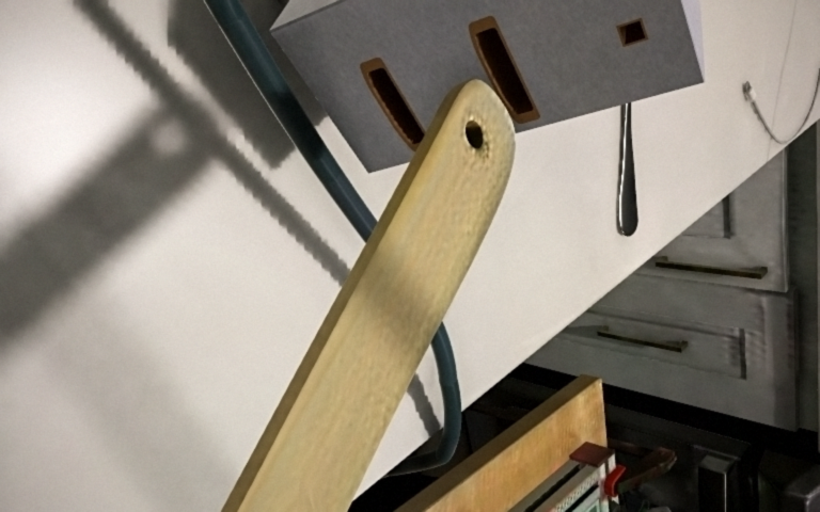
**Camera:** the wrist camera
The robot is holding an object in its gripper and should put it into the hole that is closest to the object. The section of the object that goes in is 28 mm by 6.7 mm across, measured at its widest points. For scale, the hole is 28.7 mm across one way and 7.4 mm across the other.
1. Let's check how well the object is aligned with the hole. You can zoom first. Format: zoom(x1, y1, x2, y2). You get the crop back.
zoom(250, 0, 740, 490)
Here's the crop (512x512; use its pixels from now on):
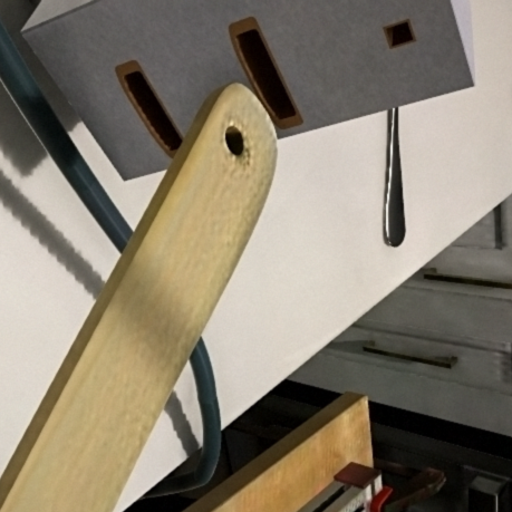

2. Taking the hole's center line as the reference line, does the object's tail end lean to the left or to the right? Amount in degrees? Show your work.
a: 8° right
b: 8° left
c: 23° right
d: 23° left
Leading end at (254, 107)
50 mm back along its center line: (185, 248)
If it were straight, that would be at (218, 245)
The difference has a component of 31.4 px to the left
At about 4.56 px/mm, that's 31.4 / 4.56 = 6.9 mm
Its tail end leans asin(6.9 / 50) = 8° that way, so its leading end points to the right
Final answer: b

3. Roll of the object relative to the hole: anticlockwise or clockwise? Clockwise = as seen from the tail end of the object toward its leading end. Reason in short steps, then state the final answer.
Across its leading end, its midline runs from (240, 86) to (268, 128)
Matched to the hole, that would run from (243, 85) to (265, 129)
So it's rolled about 7° anticlockwise
Final answer: Anticlockwise

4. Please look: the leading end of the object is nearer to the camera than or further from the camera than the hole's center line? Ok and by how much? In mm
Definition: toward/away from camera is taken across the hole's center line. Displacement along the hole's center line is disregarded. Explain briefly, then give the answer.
Leading end at (254, 107), hole at (265, 77)
Gap along the axis ≈ 13.6 mm
Pushed straight in, it lands at (262, 78)
Its miss has a component of 1.2 px further from the camera
Scale that way ≈ 3.16 px/mm
Offset = 1.2 / 3.16 = 0.4 mm
Final answer: 0.4 mm further
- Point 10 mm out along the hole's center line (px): (259, 99)
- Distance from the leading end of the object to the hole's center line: 0.7 mm
